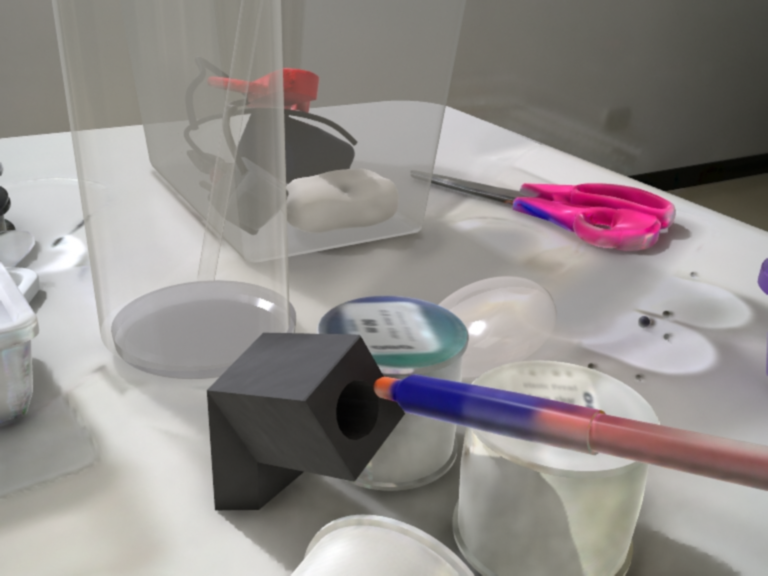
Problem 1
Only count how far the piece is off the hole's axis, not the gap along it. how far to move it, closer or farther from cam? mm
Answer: closer, 4 mm

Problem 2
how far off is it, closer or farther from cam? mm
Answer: farther, 4 mm

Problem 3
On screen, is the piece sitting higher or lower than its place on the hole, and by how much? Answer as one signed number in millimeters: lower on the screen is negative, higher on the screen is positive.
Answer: +7 mm

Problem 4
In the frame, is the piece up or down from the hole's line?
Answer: It's up from the line in the frame.

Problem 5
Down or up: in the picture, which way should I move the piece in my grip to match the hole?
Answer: down

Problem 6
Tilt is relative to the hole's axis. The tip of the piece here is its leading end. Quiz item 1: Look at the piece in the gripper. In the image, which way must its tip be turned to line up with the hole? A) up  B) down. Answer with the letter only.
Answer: B
